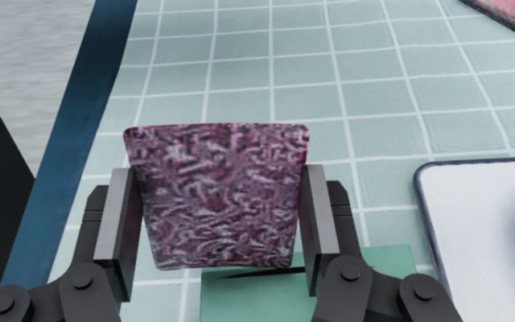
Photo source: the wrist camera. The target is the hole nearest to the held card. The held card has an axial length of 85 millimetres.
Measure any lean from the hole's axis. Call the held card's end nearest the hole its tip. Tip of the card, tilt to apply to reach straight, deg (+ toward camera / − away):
4°
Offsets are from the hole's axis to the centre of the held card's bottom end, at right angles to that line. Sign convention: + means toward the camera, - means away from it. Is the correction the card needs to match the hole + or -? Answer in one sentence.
The correction is +.
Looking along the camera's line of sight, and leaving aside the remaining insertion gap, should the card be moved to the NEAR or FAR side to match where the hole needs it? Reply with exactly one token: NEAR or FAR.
NEAR
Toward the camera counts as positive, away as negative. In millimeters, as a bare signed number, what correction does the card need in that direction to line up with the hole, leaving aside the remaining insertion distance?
3.9
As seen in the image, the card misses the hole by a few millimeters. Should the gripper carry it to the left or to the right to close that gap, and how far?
To the right, 29.0 mm
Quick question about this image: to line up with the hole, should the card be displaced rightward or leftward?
It should be displaced rightward.
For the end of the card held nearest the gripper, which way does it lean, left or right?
right
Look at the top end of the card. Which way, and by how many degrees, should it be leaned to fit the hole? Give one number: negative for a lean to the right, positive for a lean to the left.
+5°
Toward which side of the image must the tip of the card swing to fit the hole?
Right
